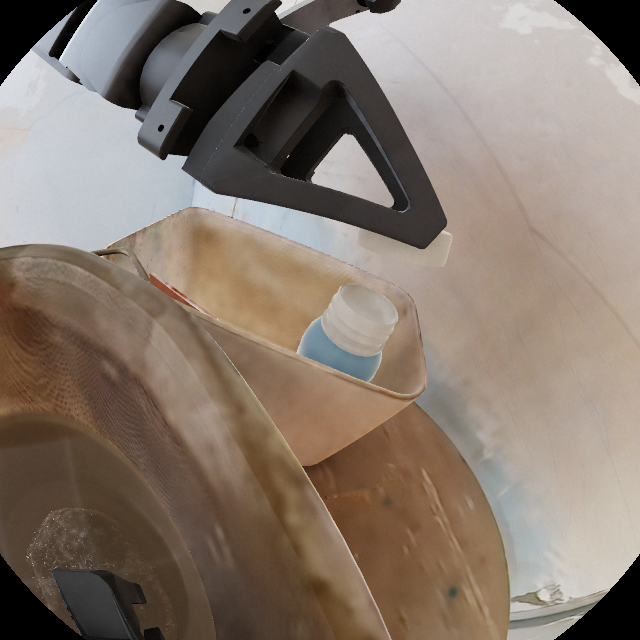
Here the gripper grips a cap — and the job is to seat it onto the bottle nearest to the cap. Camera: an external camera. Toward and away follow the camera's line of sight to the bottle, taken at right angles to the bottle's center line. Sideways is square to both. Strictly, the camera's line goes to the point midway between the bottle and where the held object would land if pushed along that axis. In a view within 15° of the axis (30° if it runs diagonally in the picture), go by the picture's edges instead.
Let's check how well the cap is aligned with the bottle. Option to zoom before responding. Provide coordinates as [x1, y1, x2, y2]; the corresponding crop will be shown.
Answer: [300, 170, 480, 350]
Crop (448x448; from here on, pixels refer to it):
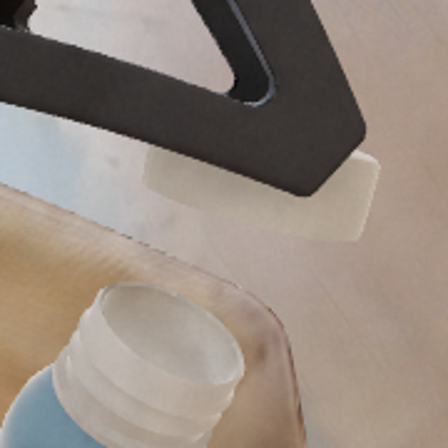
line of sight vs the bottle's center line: 62.0°
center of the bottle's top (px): (173, 329)
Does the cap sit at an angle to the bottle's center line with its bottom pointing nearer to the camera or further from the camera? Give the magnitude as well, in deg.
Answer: nearer, 6.1°
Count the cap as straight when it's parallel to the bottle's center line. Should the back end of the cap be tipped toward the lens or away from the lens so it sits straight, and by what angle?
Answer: Toward the lens, 6.1°
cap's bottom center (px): (251, 203)
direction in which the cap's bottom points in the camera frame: [-0.15, 0.88, 0.45]
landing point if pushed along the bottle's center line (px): (171, 343)
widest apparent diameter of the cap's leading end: 227 px
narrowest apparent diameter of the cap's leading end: 37 px
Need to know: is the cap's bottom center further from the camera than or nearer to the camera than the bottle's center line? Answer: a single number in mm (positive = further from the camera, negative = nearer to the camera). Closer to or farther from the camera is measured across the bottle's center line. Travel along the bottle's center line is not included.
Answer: -5.7
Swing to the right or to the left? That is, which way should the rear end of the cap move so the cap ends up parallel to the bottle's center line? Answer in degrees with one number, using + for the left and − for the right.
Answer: -14.9
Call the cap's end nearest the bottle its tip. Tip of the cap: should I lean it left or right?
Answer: Left.
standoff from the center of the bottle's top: 33.3 mm
